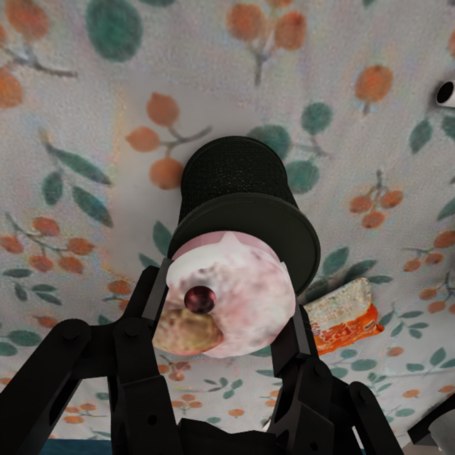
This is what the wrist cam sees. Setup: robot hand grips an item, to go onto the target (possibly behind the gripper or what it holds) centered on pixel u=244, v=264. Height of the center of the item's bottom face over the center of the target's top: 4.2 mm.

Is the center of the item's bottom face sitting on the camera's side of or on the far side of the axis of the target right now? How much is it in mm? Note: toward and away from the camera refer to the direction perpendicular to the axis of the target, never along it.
Far side, 4 mm

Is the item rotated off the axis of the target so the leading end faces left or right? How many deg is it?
0°

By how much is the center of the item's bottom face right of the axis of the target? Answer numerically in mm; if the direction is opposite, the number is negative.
-11

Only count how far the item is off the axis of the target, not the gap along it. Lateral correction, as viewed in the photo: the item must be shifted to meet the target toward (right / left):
Right

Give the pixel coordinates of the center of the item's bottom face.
(224, 276)

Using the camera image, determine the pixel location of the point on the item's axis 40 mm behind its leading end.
(227, 339)

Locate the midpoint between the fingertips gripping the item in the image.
(225, 289)

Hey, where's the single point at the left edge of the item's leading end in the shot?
(169, 280)

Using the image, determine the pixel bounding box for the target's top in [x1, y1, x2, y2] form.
[171, 200, 316, 313]

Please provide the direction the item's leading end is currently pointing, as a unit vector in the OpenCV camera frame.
[-0.03, -0.54, 0.84]

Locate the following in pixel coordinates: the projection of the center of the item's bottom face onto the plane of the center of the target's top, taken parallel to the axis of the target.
(224, 270)
